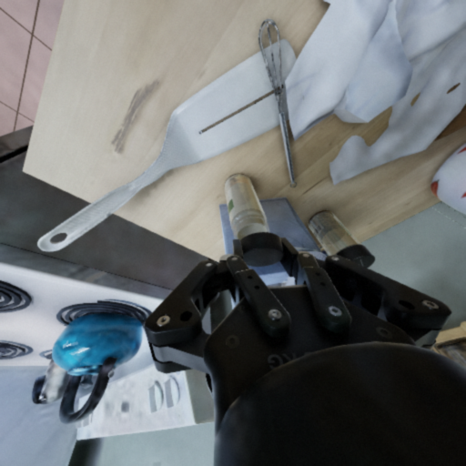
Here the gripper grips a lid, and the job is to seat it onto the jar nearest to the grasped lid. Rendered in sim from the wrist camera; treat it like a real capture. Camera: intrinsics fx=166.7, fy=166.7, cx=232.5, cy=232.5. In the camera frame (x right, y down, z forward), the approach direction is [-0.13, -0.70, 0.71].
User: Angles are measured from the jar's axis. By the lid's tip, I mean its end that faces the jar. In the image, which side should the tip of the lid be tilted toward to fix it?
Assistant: Left
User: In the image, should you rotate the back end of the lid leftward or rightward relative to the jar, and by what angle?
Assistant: Rightward, 9°
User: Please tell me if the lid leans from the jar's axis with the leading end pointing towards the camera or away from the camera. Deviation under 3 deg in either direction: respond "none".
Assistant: Towards
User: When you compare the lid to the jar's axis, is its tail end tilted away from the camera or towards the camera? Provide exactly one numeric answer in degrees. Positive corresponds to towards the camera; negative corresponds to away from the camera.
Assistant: -9
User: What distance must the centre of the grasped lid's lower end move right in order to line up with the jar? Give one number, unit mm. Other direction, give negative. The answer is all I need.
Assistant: -4
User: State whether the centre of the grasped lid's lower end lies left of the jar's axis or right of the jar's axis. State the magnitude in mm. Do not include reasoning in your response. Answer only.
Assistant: Right, 4 mm
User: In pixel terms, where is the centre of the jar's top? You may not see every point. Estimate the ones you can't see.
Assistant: (252, 236)
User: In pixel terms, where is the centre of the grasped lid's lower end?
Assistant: (259, 243)
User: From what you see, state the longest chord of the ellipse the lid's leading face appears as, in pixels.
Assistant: 43 px
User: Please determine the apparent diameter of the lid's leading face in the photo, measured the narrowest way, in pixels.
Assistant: 21 px
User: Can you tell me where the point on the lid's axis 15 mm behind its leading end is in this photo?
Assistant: (261, 257)
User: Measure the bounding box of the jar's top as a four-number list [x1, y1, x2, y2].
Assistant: [235, 222, 269, 247]
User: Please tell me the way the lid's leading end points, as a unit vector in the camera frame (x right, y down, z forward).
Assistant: [-0.02, -0.83, 0.56]
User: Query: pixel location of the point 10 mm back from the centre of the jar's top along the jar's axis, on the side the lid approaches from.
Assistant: (254, 243)
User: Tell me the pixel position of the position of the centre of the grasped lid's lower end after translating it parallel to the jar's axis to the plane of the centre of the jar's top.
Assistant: (256, 235)
